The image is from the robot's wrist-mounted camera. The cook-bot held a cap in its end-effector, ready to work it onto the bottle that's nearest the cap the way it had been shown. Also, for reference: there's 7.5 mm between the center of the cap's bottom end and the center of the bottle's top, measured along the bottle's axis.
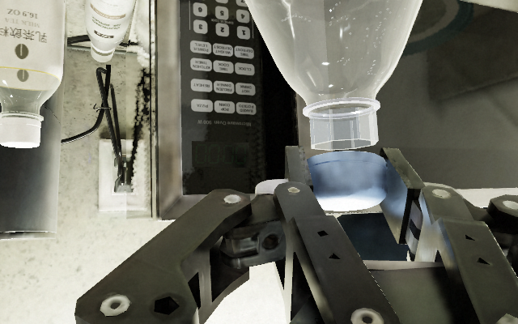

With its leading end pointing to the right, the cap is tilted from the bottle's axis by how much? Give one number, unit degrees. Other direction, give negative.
1
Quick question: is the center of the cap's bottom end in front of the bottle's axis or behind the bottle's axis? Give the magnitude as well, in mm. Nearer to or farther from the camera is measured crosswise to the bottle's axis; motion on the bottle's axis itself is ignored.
Can't tell exactly from this view: somewhere between 9 mm in front and 2 mm behind. A closer look or another angle would help.
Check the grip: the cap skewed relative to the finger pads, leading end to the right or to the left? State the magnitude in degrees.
0 deg
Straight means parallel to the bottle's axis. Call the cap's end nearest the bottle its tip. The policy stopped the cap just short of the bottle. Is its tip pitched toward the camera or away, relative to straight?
Its tip is pitched away from the camera.
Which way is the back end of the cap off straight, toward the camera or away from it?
Toward the camera, by 12°.
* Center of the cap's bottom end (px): (342, 164)
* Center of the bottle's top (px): (343, 145)
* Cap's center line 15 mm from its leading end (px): (344, 201)
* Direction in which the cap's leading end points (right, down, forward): [0.02, -0.95, 0.32]
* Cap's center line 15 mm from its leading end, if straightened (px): (344, 202)
